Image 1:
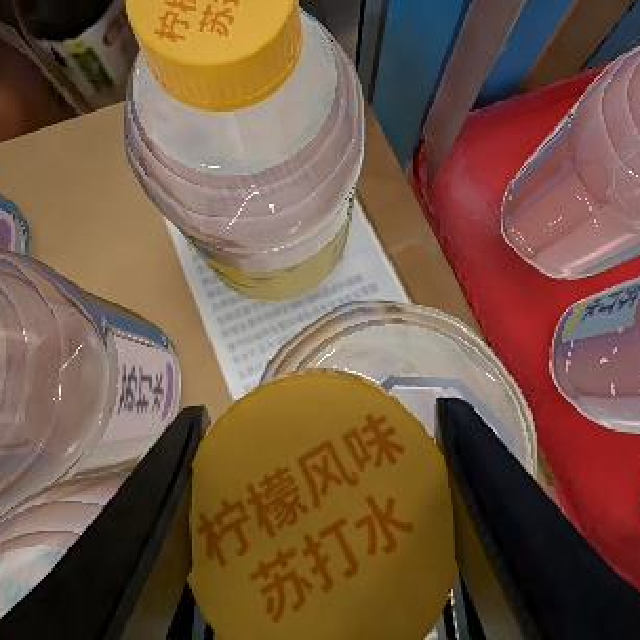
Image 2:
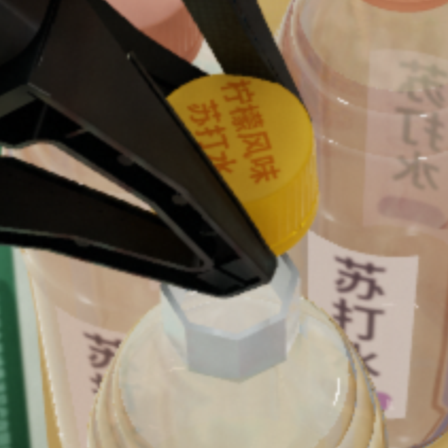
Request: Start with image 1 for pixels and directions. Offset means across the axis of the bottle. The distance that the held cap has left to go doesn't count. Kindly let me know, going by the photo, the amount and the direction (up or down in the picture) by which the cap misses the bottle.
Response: Down, 2.6 mm

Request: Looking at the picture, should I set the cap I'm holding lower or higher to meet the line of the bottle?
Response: higher

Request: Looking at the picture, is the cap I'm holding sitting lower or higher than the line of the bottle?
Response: lower

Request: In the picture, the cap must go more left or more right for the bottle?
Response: More right

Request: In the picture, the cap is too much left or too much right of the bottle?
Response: Too much left

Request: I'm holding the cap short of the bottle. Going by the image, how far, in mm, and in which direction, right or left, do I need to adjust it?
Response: 14.7 mm, right
